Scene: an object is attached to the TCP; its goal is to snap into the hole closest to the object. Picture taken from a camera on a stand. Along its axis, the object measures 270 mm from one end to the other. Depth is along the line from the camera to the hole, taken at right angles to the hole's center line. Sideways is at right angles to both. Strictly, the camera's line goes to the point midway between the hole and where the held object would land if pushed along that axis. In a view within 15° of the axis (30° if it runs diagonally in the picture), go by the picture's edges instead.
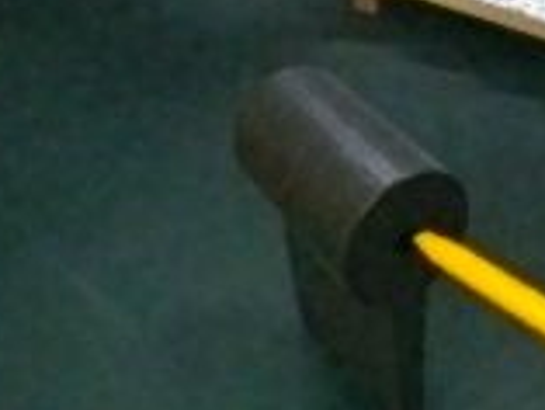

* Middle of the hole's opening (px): [409, 241]
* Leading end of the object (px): [419, 235]
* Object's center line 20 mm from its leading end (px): [493, 283]
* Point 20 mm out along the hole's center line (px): [473, 299]

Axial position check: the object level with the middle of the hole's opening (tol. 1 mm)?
No
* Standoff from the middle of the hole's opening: 8.0 mm
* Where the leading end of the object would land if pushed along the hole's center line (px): [394, 213]
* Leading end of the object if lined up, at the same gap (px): [433, 263]
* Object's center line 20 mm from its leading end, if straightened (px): [489, 297]

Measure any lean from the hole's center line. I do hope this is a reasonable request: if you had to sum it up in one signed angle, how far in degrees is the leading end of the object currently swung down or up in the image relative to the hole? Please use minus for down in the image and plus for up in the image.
-6°

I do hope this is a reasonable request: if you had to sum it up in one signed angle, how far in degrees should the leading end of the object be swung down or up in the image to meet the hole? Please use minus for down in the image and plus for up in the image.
+6°

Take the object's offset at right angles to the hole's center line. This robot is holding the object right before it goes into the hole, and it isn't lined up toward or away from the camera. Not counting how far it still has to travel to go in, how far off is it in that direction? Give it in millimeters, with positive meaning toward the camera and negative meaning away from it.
+9.0 mm

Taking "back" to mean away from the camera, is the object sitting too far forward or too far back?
too far forward
